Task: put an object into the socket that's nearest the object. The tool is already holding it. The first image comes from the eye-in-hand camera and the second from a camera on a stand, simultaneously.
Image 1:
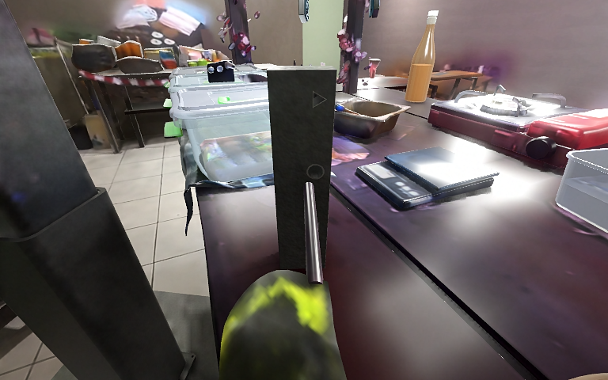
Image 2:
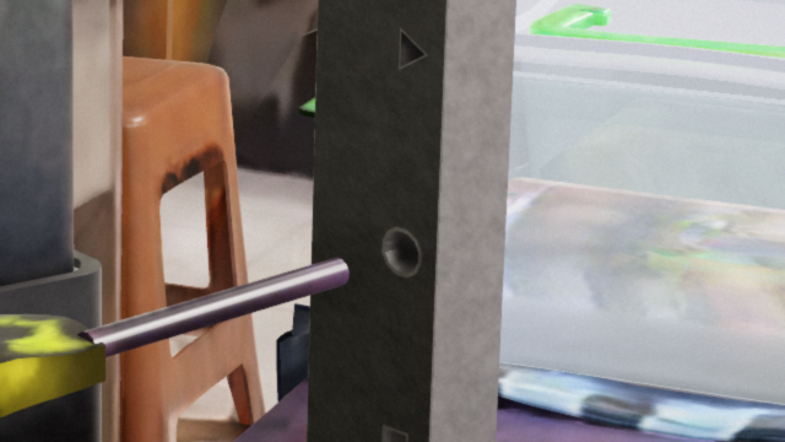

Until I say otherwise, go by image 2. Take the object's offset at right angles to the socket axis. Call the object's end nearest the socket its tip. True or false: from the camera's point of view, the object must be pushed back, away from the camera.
False
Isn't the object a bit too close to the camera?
No
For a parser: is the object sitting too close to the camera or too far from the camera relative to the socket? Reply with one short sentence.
It is too far from the camera.
